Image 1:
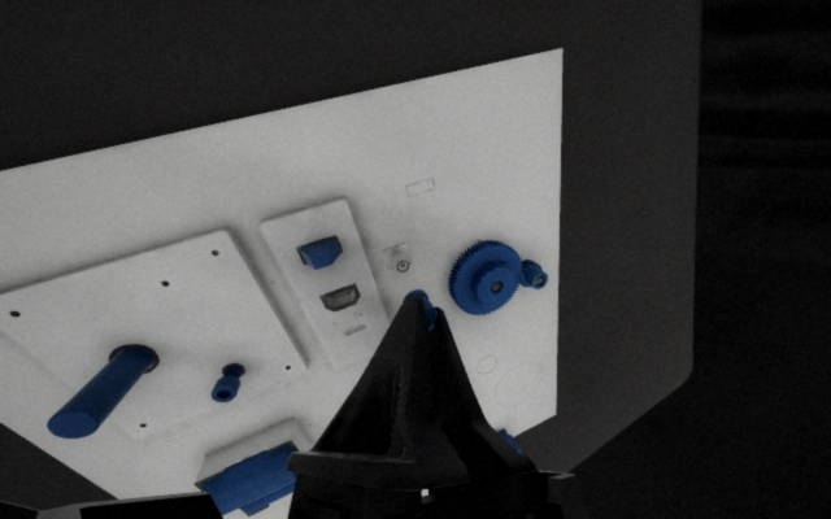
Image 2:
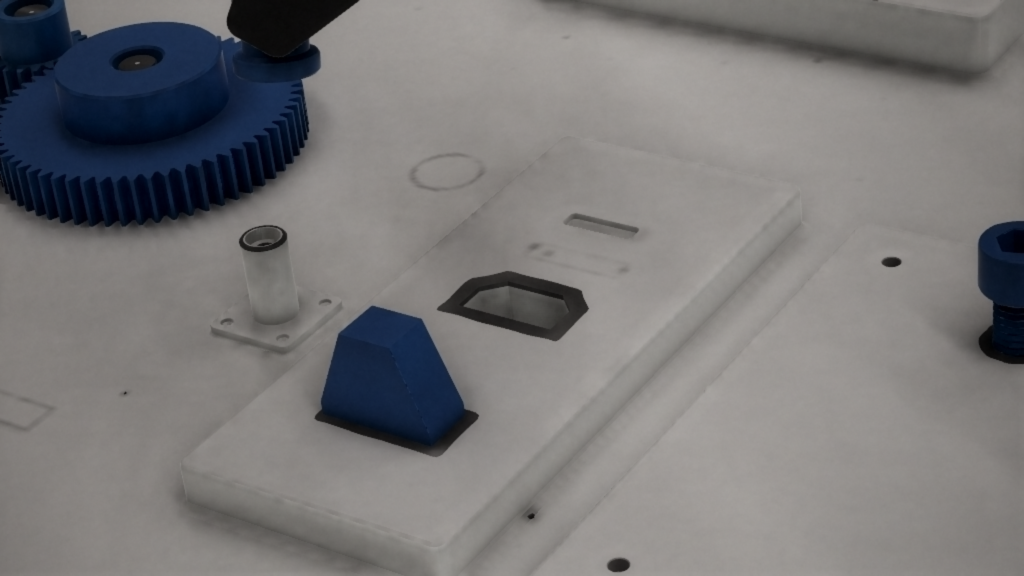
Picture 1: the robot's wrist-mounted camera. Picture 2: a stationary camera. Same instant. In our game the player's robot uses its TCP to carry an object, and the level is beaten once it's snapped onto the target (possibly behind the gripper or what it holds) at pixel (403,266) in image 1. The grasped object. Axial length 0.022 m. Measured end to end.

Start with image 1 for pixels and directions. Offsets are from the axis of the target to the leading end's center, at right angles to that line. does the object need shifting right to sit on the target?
yes
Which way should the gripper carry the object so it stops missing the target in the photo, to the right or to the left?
It should carry it to the right.
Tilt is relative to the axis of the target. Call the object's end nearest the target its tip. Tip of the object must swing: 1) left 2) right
2
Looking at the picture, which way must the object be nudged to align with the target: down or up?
Up
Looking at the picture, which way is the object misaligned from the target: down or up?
Down
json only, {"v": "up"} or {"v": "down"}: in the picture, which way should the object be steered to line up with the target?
{"v": "up"}
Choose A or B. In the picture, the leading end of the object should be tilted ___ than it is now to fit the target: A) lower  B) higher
A
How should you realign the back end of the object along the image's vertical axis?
Tilt it up
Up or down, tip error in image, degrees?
Up 10°
